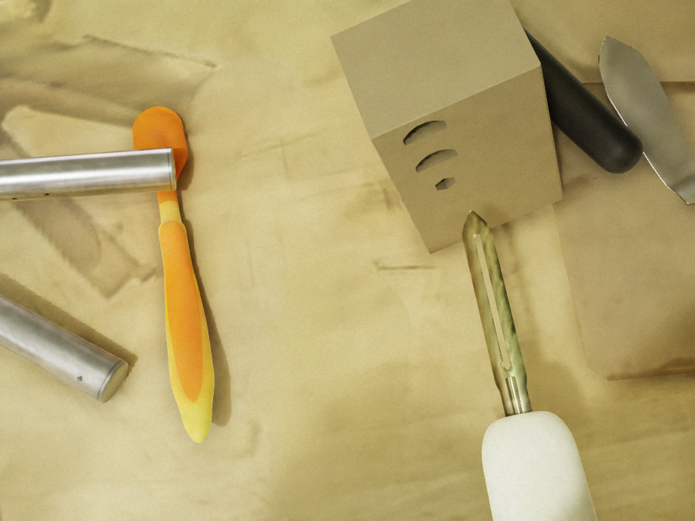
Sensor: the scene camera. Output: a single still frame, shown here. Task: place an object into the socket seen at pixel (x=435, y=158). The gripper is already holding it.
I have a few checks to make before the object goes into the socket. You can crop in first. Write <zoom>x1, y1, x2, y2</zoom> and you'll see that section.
<zoom>340, 90, 570, 320</zoom>
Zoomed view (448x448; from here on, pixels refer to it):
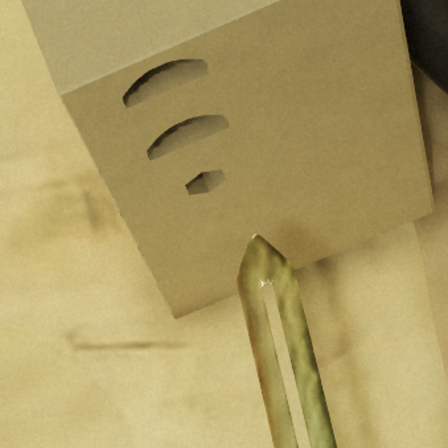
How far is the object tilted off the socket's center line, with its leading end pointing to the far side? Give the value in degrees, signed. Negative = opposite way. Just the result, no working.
-1
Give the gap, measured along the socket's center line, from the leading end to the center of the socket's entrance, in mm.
27.3 mm
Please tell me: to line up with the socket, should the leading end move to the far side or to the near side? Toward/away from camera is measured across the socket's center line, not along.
Far side
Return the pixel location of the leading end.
[255, 235]
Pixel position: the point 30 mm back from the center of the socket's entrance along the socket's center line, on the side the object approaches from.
[245, 274]
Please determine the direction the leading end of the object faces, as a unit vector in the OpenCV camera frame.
[-0.16, -0.91, 0.39]
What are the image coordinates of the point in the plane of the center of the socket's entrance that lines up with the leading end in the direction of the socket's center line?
[199, 105]
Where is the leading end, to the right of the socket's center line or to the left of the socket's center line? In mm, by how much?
Right, 4.1 mm
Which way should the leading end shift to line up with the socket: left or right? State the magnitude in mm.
Left, 4.1 mm
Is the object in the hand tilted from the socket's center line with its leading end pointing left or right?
Right
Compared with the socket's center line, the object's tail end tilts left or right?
Left
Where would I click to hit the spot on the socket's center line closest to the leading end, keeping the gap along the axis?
[239, 261]
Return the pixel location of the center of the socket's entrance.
[185, 133]
